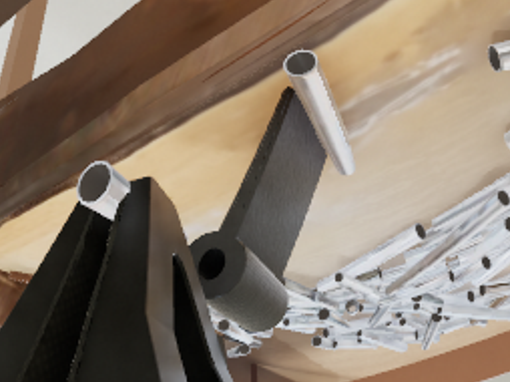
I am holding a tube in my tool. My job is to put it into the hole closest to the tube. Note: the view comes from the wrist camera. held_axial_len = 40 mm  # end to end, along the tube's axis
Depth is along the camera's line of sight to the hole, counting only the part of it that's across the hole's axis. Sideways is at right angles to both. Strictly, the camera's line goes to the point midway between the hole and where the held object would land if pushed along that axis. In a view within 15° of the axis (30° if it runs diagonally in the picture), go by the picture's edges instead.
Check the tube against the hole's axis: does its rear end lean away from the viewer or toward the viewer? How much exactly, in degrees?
10° toward

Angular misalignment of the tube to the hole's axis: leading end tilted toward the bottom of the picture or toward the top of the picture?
up

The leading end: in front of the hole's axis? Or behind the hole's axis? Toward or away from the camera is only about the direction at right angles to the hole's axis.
behind

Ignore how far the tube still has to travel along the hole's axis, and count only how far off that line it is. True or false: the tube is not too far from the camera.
False
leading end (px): (177, 241)
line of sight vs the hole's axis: 31°
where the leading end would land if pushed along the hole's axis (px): (196, 256)
